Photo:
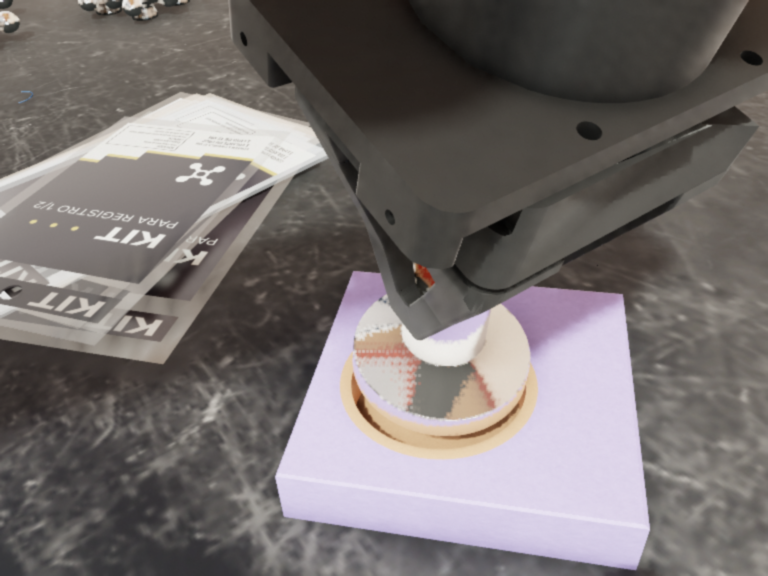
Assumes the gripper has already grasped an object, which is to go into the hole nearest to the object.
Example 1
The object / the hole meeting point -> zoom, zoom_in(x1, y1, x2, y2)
zoom_in(340, 246, 670, 576)
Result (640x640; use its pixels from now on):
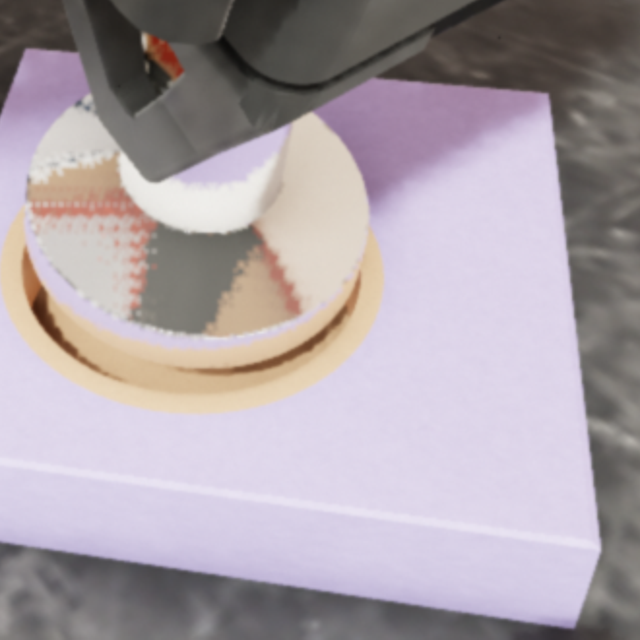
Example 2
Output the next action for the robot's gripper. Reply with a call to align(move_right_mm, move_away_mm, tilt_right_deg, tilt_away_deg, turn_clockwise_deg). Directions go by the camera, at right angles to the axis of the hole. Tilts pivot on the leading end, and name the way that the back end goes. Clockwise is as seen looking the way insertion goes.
align(-0.5, -1.5, -4, 8, 0)
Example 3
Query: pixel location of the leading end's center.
(193, 222)
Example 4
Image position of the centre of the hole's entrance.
(189, 259)
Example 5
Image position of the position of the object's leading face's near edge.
(189, 369)
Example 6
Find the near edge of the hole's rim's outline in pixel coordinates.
(187, 394)
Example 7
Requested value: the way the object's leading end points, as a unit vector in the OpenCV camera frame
[-0.03, 0.69, 0.73]
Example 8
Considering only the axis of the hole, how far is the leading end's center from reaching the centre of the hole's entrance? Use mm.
7.4 mm
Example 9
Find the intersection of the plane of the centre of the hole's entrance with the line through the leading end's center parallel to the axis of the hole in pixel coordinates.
(192, 253)
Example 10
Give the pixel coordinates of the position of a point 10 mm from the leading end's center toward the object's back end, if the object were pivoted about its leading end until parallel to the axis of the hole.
(193, 178)
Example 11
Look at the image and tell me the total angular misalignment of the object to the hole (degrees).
9.3
